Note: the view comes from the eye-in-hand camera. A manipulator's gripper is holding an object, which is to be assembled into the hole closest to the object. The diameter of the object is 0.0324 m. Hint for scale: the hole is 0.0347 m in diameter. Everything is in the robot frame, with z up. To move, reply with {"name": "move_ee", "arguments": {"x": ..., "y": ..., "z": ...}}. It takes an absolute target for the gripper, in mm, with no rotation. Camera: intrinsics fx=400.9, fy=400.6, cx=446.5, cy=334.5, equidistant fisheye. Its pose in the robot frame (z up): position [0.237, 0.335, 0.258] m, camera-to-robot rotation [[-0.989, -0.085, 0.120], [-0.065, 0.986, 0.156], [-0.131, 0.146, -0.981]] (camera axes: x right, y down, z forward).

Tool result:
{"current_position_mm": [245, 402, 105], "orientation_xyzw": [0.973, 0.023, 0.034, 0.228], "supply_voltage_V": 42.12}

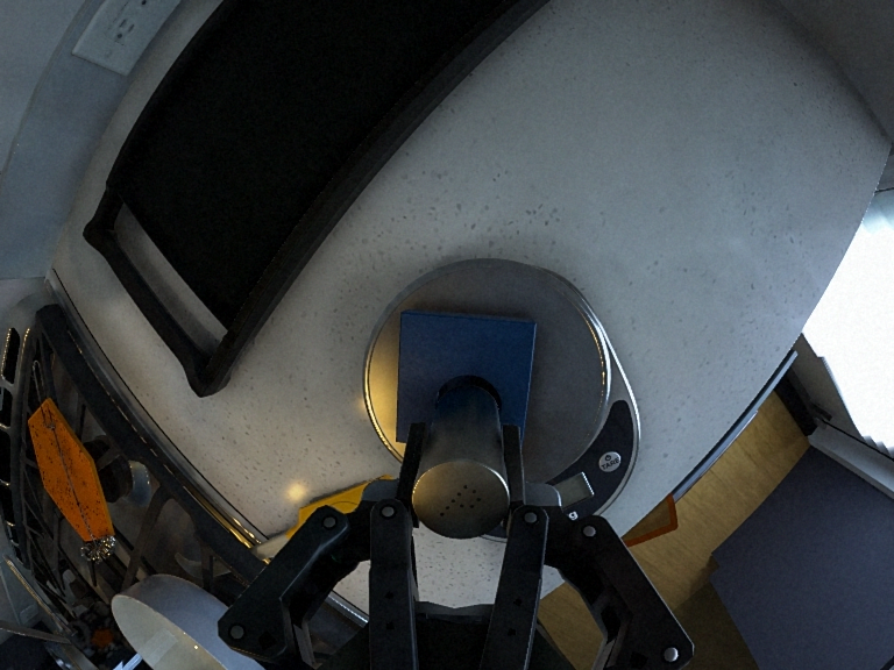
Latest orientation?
[0.973, 0.023, 0.034, 0.228]
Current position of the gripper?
[245, 402, 105]
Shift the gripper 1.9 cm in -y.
{"name": "move_ee", "arguments": {"x": 245, "y": 383, "z": 105}}
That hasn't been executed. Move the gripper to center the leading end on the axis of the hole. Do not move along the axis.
{"name": "move_ee", "arguments": {"x": 245, "y": 399, "z": 105}}
